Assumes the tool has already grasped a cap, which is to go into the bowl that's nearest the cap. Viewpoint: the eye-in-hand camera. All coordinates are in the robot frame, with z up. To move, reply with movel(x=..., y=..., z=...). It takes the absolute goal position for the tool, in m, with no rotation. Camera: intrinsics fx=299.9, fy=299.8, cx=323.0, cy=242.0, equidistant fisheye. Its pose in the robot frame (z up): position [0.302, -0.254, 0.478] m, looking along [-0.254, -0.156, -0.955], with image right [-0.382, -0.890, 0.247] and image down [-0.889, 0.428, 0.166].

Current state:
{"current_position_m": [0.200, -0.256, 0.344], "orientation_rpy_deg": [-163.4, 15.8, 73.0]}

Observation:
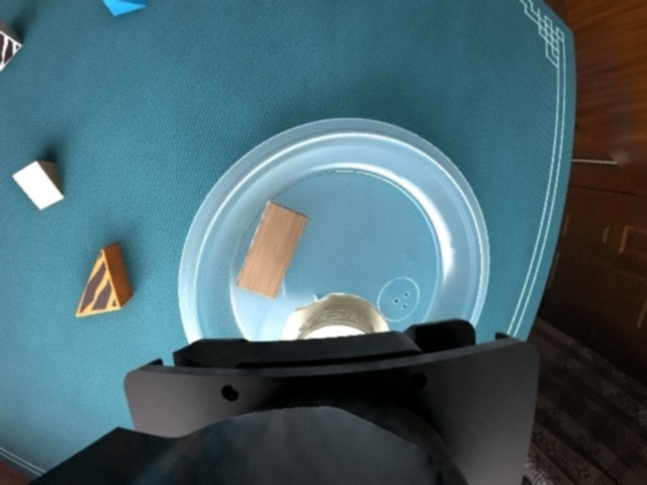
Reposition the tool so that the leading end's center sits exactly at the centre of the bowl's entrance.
movel(x=0.206, y=-0.284, z=0.323)

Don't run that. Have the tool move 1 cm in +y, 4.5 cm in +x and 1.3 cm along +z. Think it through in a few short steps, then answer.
Now at [0.200, -0.256, 0.344]
Move by [0.045, 0.010, 0.013]
x: 0.200 + 0.045 = 0.245
y: -0.256 + 0.010 = -0.246
z: 0.344 + 0.013 = 0.357
Answer: movel(x=0.245, y=-0.246, z=0.357)
